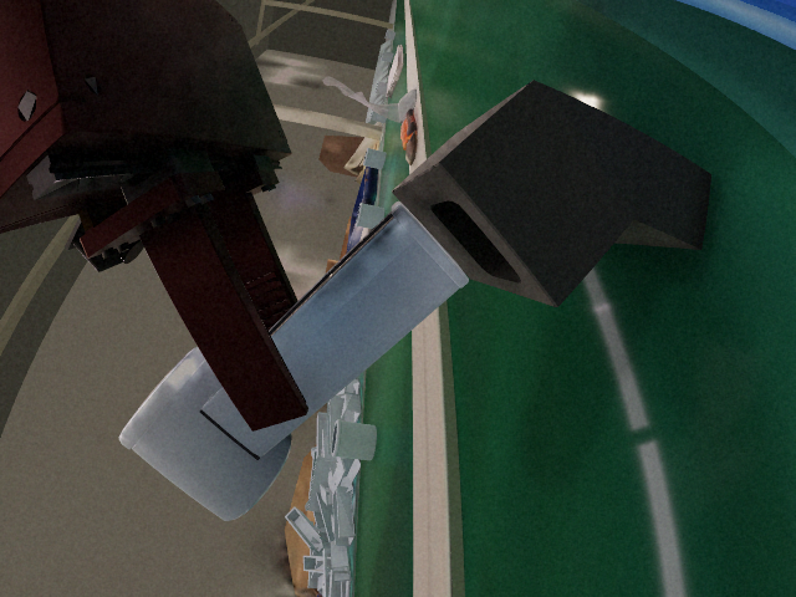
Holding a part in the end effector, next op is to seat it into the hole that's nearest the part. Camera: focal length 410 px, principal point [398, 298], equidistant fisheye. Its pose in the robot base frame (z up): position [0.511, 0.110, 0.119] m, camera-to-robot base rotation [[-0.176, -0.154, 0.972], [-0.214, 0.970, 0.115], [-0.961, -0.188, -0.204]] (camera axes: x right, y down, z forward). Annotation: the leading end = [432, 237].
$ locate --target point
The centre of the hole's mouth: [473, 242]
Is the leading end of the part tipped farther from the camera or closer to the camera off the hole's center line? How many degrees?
Closer, 12°
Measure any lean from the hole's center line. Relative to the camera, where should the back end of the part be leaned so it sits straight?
Toward the camera
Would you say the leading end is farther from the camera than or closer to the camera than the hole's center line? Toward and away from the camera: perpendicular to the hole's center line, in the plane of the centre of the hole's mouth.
Farther
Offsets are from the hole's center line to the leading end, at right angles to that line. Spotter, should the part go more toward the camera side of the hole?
Yes
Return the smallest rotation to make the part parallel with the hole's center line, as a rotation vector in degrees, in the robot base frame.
[0, -7, 10]
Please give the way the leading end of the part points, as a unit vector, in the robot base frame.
[-0.21, -0.81, -0.54]
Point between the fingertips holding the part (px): [290, 389]
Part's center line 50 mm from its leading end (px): [327, 334]
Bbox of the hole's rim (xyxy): [427, 199, 526, 285]
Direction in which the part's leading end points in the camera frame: [0.73, -0.66, -0.19]
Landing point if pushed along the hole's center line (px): [448, 223]
